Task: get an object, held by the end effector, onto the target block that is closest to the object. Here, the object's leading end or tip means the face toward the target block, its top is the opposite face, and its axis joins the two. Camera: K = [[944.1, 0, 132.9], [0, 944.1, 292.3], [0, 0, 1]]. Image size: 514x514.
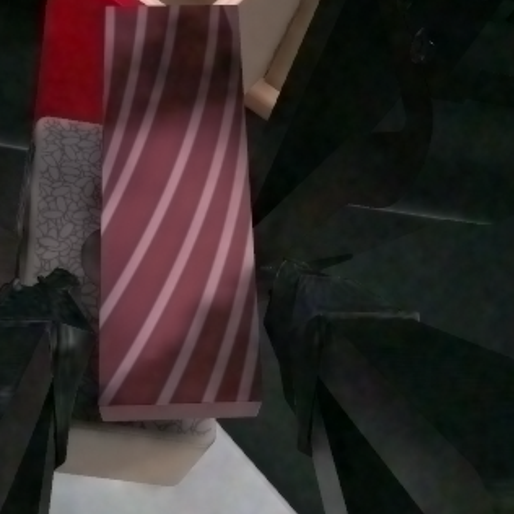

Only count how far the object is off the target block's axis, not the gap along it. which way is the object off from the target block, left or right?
right
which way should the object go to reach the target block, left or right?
left
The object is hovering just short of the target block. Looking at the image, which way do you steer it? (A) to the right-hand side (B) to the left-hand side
B
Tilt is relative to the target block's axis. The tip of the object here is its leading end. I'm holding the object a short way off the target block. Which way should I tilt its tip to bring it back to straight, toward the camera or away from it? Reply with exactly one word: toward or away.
toward
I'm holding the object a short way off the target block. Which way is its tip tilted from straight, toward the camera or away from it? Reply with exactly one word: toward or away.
away
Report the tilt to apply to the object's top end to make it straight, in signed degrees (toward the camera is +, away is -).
-13°
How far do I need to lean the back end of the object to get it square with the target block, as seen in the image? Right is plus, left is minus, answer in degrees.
12°
